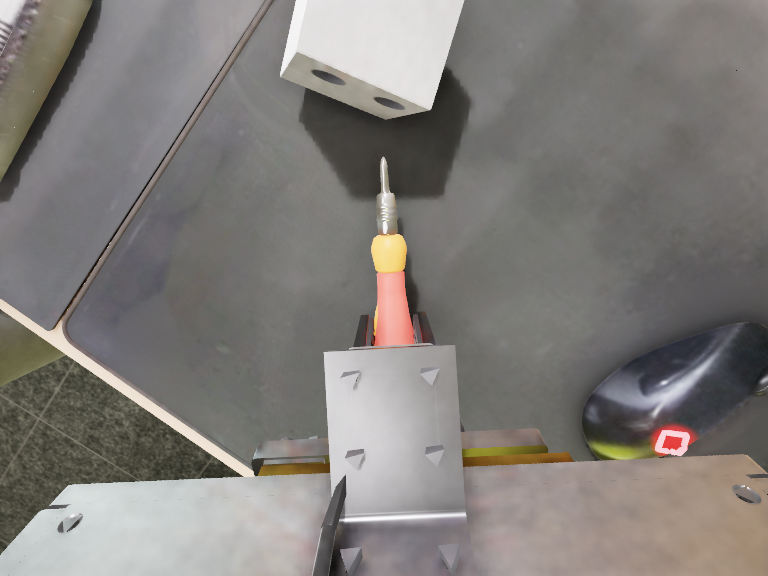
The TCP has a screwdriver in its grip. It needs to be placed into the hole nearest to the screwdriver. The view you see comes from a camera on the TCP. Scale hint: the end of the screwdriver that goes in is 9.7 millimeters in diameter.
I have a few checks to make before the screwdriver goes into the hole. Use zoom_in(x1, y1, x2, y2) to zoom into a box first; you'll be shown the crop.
zoom_in(260, 60, 480, 280)
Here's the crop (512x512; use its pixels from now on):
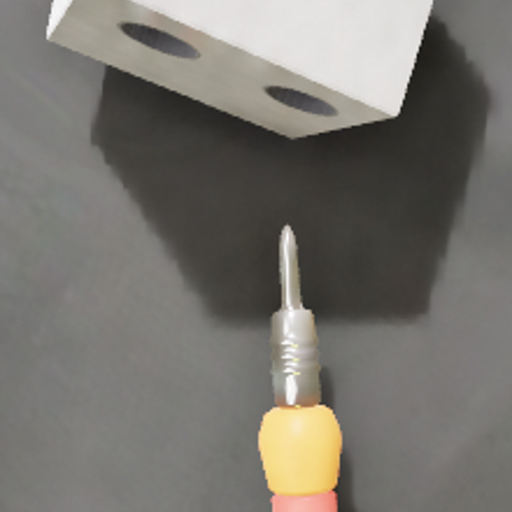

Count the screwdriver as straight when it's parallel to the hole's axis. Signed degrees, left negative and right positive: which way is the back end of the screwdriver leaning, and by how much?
+20°

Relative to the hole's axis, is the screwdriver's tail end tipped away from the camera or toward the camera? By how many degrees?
Toward, 2°

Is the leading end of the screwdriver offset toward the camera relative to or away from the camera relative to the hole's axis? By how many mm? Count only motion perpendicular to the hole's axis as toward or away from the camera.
Toward, 0.4 mm

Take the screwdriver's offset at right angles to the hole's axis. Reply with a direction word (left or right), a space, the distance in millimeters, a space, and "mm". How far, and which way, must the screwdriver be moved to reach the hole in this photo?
left 3.9 mm
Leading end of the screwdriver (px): [286, 225]
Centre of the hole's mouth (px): [300, 101]
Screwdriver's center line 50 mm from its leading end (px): [302, 480]
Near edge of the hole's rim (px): [302, 92]
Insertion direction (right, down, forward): [0.29, -0.93, -0.22]
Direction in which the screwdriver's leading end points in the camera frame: [-0.07, -0.98, -0.21]
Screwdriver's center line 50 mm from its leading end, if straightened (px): [217, 470]
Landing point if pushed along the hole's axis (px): [320, 107]
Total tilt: 20°
